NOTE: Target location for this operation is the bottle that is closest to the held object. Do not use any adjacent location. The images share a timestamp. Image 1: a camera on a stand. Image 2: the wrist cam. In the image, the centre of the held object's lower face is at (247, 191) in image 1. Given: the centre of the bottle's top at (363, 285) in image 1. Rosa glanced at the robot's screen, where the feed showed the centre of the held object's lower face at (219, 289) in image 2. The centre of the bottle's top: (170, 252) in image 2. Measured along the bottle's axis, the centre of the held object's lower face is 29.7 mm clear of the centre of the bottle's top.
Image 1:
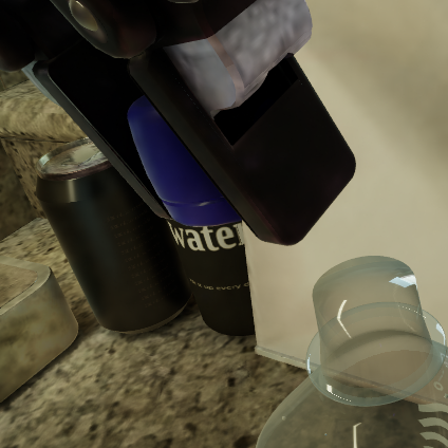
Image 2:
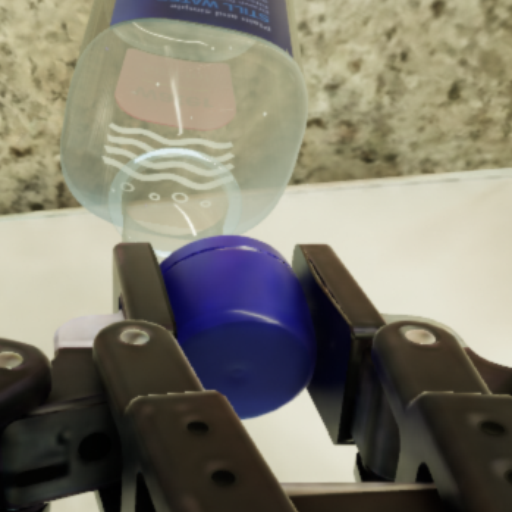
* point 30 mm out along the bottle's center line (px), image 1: (340, 164)
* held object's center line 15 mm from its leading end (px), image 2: (231, 345)
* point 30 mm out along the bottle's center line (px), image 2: (163, 343)
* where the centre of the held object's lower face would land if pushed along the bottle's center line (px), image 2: (219, 200)
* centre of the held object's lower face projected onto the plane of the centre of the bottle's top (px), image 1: (282, 313)

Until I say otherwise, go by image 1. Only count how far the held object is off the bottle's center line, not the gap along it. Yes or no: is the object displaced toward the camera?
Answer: Yes

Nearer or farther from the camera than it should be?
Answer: nearer

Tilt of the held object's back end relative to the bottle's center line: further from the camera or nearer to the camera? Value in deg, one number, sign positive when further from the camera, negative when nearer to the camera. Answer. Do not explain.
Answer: 7

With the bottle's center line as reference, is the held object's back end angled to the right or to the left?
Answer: left

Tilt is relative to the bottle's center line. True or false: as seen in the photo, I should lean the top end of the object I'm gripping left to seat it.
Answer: False

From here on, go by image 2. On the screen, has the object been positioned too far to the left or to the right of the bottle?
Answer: It has been positioned too far to the right.

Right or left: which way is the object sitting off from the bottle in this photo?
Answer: right
